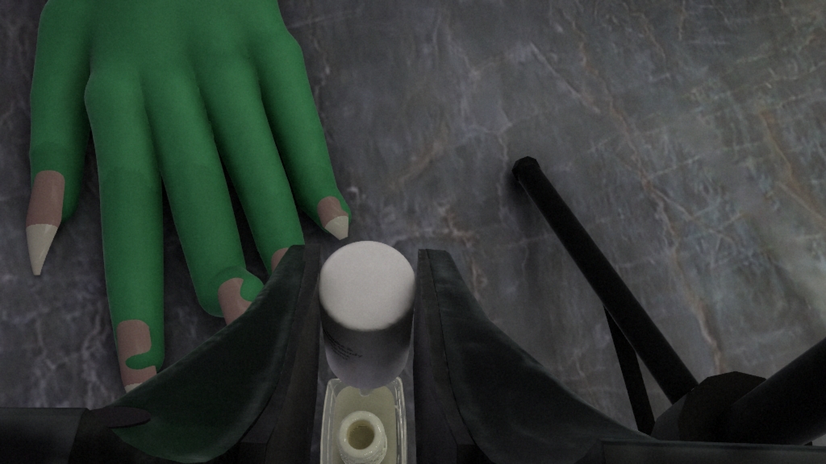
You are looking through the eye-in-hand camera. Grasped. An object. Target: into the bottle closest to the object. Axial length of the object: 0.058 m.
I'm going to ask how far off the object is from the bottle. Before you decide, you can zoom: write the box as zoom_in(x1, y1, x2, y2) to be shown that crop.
zoom_in(300, 300, 450, 450)
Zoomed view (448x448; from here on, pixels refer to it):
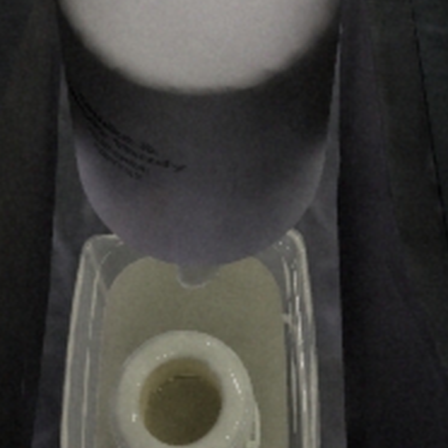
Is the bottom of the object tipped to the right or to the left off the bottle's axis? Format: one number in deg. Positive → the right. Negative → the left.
-1
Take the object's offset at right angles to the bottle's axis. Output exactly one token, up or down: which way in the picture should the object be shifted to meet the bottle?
down
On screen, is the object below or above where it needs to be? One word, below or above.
above
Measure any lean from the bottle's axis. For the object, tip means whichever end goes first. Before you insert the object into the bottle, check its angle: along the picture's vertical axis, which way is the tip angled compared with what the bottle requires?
Down
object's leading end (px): (202, 271)
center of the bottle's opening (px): (180, 400)
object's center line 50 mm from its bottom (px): (199, 10)
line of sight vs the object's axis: 16°
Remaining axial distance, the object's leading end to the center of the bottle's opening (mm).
Hard to tell when looking along the axis: probably 14 to 36 mm. A look from the side would help.
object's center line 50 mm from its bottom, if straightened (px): (186, 39)
